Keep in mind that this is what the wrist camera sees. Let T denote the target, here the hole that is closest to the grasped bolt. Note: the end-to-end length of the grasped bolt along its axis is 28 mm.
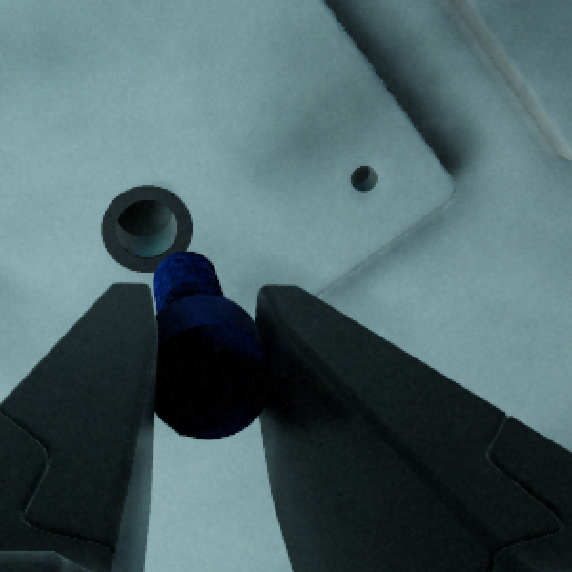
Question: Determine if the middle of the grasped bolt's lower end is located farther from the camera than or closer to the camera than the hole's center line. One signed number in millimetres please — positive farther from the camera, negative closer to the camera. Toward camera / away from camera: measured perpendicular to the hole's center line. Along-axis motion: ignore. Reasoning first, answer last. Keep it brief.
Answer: Leading end at (184, 279), hole at (147, 229)
Gap along the axis ≈ 18.2 mm
Pushed straight in, it lands at (173, 234)
Its miss has a component of 9.8 px farther from the camera
Scale that way ≈ 6.64 px/mm
Offset = 9.8 / 6.64 = 1.5 mm
Final answer: 1.5
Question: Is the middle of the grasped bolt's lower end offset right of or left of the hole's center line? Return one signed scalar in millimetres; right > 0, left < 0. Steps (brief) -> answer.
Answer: Leading end at (184, 279), hole at (147, 229)
Gap along the axis ≈ 18.2 mm
Pushed straight in, it lands at (173, 234)
Its miss has a component of 25.0 px right
Scale that way ≈ 6.96 px/mm
Offset = 25.0 / 6.96 = 3.6 mm
Final answer: 3.6
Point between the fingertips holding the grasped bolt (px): (188, 331)
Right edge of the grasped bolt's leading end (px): (216, 273)
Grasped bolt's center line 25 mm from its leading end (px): (206, 368)
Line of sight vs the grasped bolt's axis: 21 deg
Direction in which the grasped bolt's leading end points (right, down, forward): [-0.02, -0.21, 0.98]
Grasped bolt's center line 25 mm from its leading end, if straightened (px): (205, 367)
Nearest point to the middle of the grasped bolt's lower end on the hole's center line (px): (154, 274)
